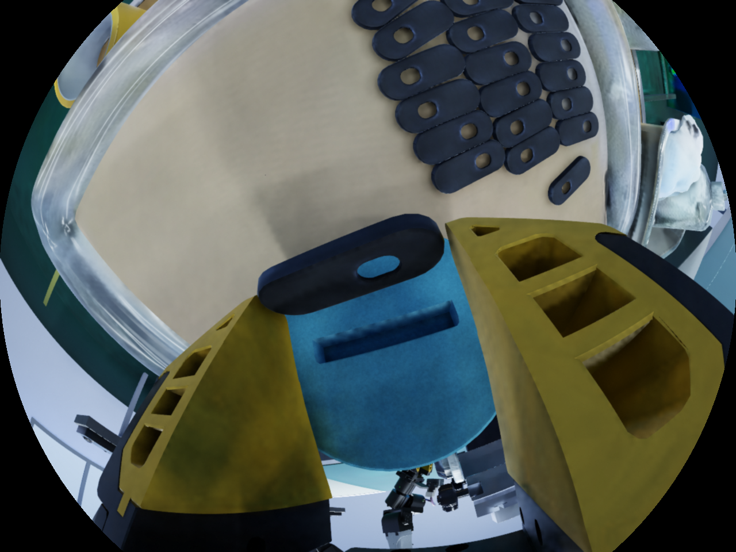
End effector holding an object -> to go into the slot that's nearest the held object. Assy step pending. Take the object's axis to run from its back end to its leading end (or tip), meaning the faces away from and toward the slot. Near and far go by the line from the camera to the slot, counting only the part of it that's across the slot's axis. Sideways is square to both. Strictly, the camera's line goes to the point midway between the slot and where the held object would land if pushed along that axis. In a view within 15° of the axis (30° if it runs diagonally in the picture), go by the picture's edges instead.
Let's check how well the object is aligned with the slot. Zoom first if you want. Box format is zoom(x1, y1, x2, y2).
zoom(240, 190, 500, 450)
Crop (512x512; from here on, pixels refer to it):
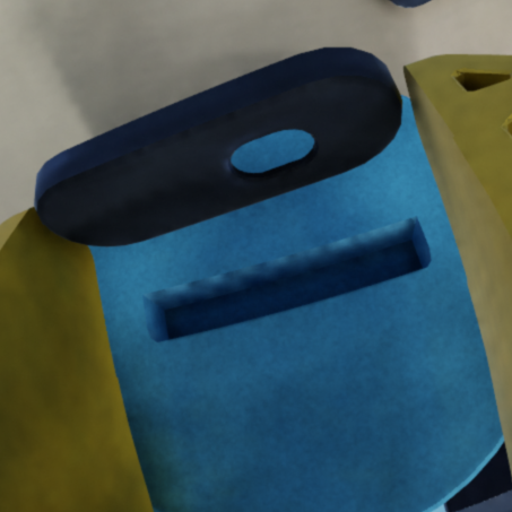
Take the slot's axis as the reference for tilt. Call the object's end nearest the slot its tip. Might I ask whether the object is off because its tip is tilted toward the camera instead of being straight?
Yes
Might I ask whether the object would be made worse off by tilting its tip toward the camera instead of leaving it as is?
Yes
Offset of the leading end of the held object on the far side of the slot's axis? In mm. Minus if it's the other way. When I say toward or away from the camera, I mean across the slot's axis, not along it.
4
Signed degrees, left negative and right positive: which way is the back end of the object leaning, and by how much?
-7.7°
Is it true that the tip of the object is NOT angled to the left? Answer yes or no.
yes
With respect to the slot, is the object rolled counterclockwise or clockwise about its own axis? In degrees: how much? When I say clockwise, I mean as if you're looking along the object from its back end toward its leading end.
1.8 degrees clockwise
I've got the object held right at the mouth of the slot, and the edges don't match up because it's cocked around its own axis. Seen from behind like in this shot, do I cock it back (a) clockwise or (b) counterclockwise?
b
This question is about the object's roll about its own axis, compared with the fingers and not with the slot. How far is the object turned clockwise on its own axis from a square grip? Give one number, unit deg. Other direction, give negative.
-1.3
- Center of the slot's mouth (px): (284, 283)
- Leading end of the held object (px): (238, 199)
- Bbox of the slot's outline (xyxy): [142, 216, 435, 344]
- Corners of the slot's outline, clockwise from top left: (142, 294), (416, 216), (435, 264), (149, 344)
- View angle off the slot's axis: 19.3 degrees
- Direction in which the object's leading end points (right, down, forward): [0.35, 0.49, 0.80]
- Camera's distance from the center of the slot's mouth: 9.4 cm
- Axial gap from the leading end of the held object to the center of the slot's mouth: 28 mm
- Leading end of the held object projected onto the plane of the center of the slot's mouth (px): (271, 264)
